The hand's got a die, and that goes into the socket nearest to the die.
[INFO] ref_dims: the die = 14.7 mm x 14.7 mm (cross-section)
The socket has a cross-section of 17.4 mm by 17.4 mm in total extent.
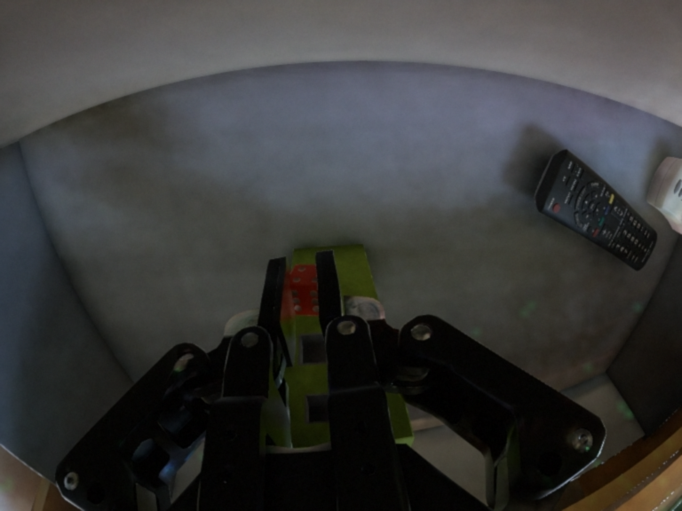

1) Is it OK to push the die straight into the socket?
Not yet. Tilt the die's tail end 4° right and 2° closer to the camera, pivoting on its leading end. Roll it 14° counterclockwise, as seen from its tail end. Then push it straight in.
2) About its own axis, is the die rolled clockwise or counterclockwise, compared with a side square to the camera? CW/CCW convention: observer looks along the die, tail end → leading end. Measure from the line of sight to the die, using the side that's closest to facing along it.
clockwise
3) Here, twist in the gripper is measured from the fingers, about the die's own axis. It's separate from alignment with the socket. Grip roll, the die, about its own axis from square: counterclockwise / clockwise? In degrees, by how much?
clockwise, 15°
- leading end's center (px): (313, 304)
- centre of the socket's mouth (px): (319, 347)
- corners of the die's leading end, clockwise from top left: (300, 292), (334, 293), (327, 317), (290, 315)
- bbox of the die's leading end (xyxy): [290, 292, 334, 317]
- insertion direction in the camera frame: [0.03, 0.85, 0.53]
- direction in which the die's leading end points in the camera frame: [0.10, 0.86, 0.50]
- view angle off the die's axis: 52°
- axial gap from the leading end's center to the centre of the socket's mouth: 26.8 mm
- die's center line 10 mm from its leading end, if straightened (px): (311, 284)
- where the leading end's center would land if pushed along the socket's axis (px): (318, 348)
